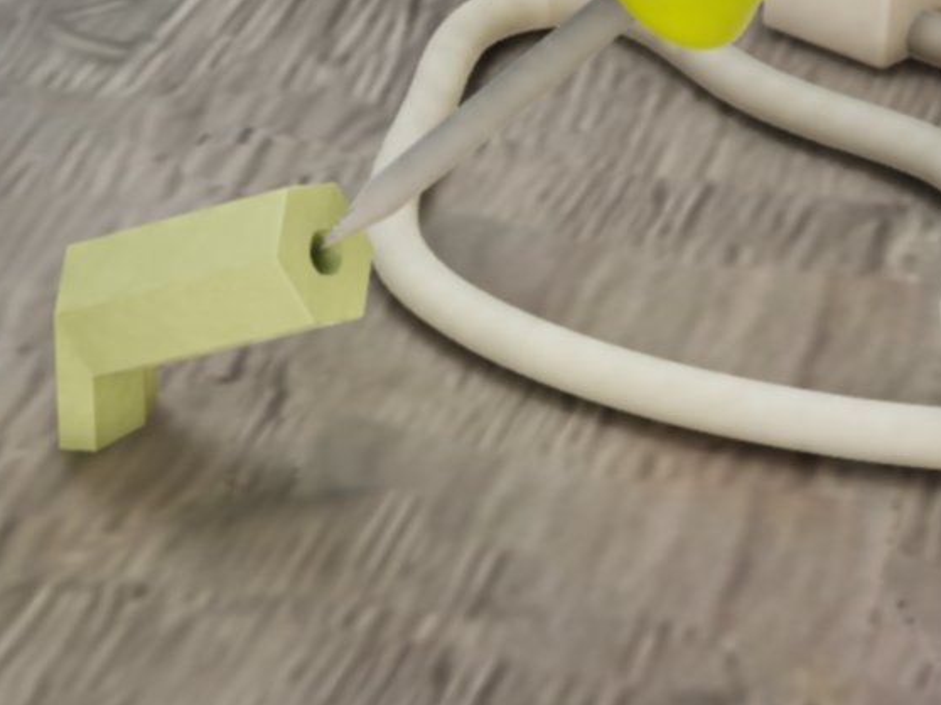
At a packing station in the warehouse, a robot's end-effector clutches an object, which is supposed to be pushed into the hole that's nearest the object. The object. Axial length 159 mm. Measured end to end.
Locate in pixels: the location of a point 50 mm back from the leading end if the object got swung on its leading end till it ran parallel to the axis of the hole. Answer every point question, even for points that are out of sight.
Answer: (623, 164)
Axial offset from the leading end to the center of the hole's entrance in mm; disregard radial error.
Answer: 1.2 mm
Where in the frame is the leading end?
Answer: (329, 239)
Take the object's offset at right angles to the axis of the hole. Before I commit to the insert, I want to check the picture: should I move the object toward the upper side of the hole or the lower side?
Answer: Move it toward the lower side in the picture.
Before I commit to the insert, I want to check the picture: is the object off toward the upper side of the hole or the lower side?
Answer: It's off toward the upper side in the picture.
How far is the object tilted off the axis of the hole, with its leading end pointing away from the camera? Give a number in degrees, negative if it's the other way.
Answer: 6
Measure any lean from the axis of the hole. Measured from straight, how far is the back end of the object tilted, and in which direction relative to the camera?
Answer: 6°, toward the camera
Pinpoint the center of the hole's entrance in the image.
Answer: (326, 252)
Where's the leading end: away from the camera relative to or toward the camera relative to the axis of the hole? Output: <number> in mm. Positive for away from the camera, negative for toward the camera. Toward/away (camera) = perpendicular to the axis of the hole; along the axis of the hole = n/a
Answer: -0.2
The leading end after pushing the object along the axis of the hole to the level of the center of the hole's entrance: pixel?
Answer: (322, 241)
